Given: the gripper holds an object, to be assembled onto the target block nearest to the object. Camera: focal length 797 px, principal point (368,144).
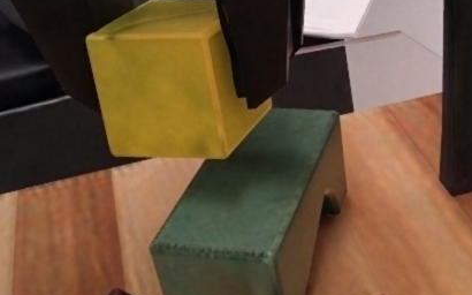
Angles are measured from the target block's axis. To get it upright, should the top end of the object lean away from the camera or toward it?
toward
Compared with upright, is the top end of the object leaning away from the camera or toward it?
away
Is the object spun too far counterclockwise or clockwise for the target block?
Clockwise
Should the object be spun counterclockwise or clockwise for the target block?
Counterclockwise
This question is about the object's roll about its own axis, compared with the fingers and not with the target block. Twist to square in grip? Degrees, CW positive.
-8.0°
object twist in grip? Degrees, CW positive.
+8.0°
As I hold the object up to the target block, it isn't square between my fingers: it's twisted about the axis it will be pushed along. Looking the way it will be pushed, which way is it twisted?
Clockwise
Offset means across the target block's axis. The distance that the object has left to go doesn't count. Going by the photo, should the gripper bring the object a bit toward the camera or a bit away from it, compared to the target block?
A bit toward the camera, 3.1 mm.
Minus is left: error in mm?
-11.7 mm
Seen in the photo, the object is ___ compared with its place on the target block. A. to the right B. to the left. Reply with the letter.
B
